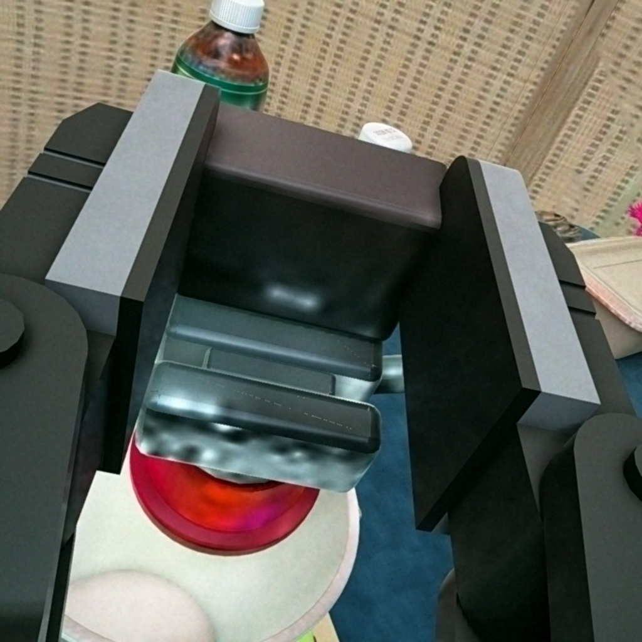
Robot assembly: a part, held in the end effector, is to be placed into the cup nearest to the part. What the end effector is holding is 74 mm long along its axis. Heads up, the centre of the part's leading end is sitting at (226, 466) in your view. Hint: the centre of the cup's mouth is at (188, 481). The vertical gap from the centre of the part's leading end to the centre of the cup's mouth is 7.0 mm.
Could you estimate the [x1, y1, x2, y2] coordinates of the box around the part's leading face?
[129, 386, 316, 559]
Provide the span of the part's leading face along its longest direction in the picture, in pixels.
187
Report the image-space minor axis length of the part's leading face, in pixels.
171
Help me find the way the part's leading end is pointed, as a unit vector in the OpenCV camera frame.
[-0.26, 0.61, 0.75]
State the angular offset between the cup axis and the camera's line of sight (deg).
37
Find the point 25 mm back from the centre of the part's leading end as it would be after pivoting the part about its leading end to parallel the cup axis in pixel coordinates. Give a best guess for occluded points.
(259, 378)
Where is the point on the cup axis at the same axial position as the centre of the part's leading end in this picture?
(195, 459)
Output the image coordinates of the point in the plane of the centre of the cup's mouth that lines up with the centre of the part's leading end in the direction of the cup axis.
(218, 487)
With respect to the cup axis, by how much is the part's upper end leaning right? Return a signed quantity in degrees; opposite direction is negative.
-1
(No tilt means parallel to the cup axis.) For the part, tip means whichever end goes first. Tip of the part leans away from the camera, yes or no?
Yes
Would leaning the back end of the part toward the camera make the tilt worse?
Yes
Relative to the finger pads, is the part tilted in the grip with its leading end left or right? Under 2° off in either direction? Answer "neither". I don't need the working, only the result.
neither
